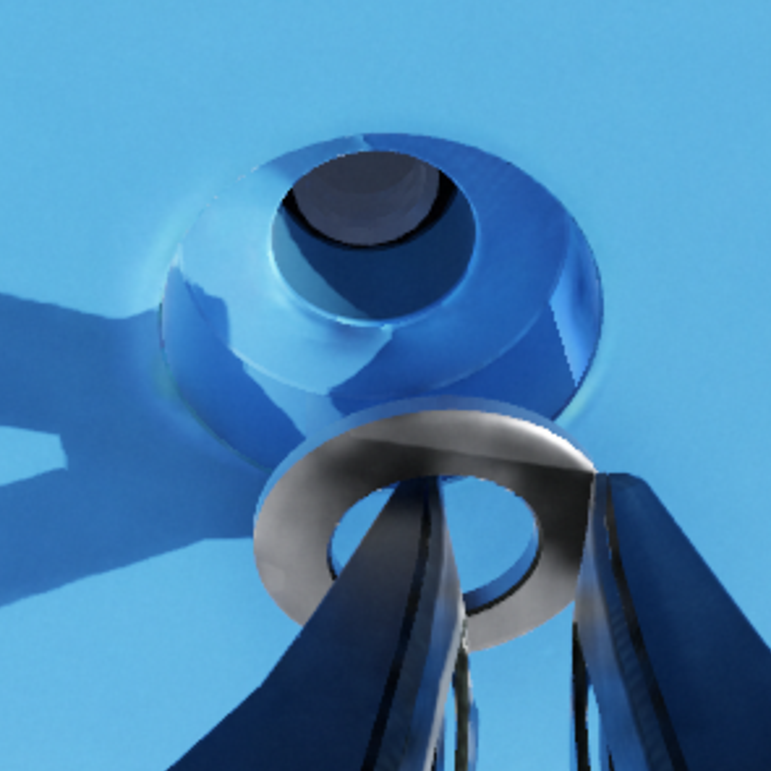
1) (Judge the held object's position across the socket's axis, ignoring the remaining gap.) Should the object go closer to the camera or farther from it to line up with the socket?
Closer
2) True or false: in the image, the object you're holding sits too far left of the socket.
False
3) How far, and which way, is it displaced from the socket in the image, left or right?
2 mm right
